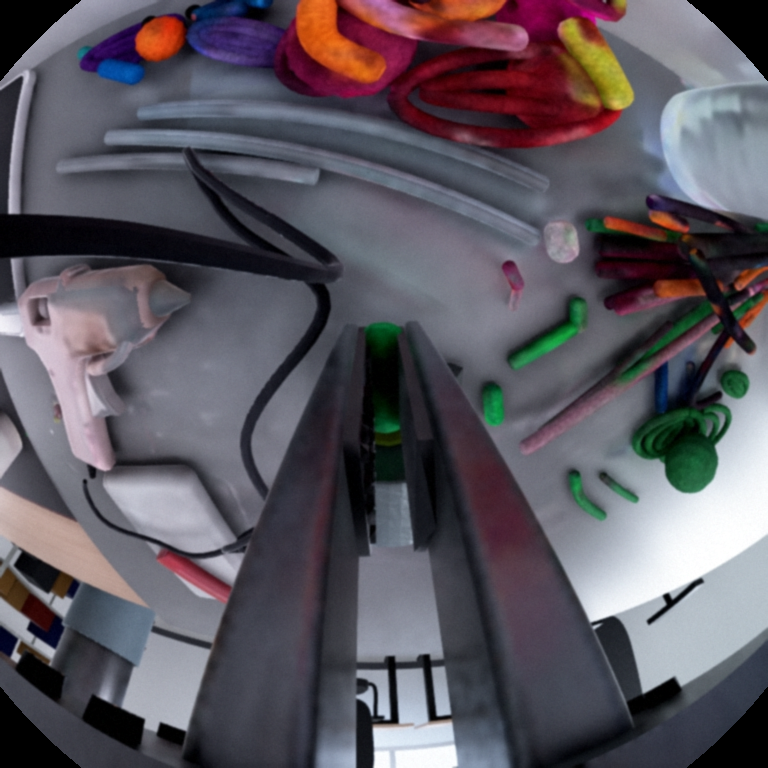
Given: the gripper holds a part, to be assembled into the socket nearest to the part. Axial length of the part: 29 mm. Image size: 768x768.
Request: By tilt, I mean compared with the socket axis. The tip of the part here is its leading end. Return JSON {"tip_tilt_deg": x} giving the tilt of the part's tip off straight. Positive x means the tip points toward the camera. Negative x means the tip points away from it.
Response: {"tip_tilt_deg": 4.4}

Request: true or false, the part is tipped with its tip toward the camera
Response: true

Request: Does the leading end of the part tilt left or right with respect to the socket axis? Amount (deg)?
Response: 1.5° right

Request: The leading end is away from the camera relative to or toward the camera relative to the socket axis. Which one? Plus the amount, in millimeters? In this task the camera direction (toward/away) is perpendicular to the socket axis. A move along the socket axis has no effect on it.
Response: 10.3 mm toward
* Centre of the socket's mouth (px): (386, 425)
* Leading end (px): (385, 427)
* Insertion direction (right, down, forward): [0.01, 0.88, 0.48]
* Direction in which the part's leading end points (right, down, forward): [0.04, 0.91, 0.41]

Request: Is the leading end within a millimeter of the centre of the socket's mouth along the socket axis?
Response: No
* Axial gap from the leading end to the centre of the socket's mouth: 6.7 mm
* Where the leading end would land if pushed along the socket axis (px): (386, 446)
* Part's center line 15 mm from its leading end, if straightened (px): (385, 378)
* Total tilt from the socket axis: 4.6°
